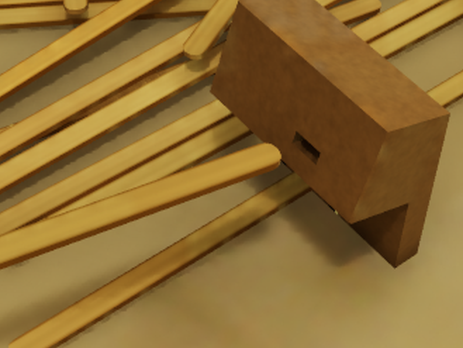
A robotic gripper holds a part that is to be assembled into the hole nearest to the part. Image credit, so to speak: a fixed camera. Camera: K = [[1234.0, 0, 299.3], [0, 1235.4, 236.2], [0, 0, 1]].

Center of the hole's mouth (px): (306, 147)
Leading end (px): (277, 152)
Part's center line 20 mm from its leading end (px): (168, 191)
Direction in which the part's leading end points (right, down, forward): [0.84, -0.33, 0.42]
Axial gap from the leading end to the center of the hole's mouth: 7.1 mm
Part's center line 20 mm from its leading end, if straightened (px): (182, 180)
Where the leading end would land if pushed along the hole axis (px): (308, 143)
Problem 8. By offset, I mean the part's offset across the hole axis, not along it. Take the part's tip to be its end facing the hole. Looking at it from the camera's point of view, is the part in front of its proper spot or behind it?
front
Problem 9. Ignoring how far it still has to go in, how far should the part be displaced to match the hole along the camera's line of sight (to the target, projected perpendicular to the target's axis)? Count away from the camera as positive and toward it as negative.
+0.9 mm
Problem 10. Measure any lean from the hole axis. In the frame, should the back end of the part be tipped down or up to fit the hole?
up
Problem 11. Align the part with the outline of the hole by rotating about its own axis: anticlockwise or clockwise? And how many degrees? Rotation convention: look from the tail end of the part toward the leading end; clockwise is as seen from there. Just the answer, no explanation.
2° anticlockwise
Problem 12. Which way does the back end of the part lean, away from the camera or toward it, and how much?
Away from the camera, 16 degrees.
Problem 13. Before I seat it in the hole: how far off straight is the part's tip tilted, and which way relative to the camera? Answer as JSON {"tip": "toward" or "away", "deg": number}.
{"tip": "toward", "deg": 16}
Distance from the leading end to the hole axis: 1.1 mm
